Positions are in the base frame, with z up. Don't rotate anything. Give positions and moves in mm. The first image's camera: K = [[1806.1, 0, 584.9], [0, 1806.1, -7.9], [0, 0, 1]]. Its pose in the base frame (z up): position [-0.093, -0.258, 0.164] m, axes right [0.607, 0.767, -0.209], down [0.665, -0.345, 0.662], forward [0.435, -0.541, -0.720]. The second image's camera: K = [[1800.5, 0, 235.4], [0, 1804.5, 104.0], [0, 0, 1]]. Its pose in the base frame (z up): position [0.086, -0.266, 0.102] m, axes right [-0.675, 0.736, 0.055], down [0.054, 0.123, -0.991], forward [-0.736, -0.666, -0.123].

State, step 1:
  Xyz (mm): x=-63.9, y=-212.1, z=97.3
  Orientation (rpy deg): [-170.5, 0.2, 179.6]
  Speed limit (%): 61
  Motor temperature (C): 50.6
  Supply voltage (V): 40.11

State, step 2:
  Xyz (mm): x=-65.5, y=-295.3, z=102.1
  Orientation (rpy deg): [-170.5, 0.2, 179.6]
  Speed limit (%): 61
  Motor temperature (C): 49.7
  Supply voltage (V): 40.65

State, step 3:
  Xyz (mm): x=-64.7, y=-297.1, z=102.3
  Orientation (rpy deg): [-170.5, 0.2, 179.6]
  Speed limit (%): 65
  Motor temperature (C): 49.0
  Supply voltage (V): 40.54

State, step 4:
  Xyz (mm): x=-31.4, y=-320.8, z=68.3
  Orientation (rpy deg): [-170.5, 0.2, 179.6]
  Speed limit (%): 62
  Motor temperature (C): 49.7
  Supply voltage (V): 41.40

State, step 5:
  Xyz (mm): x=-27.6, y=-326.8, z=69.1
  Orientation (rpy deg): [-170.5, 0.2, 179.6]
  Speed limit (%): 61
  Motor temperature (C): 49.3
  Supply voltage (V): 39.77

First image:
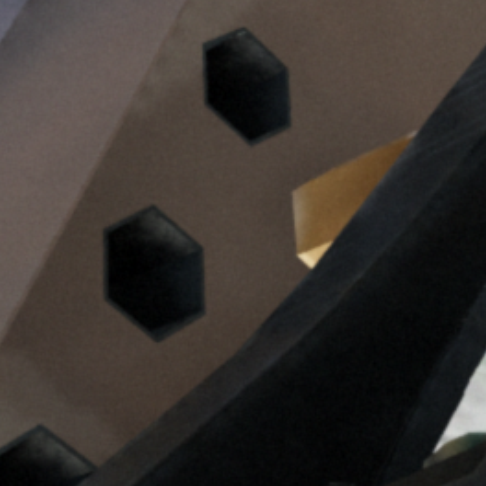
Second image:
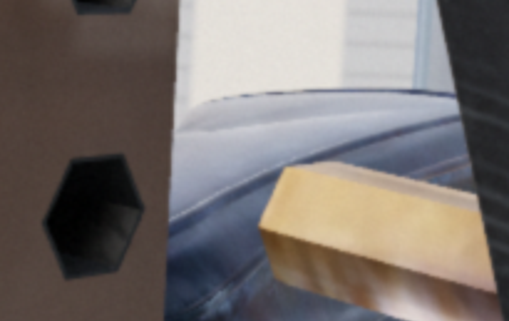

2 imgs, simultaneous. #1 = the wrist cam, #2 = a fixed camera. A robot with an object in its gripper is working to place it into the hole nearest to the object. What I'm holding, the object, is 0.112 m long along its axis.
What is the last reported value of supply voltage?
39.77 V

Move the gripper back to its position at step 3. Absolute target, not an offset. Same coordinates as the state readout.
x=-64.7, y=-297.1, z=102.3

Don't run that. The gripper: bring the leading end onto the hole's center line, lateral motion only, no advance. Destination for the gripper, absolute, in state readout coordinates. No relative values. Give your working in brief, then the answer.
Now at x=-27.6, y=-326.8, z=69.1
Move by x=-0.4, y=0.0, z=-4.0
x: -27.6 - 0.4 = -28.0
y: -326.8 + 0.0 = -326.8
z: 69.1 - 4.0 = 65.1
Answer: x=-28.0, y=-326.8, z=65.1

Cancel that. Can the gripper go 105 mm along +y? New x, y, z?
x=-27.6, y=-221.8, z=69.1
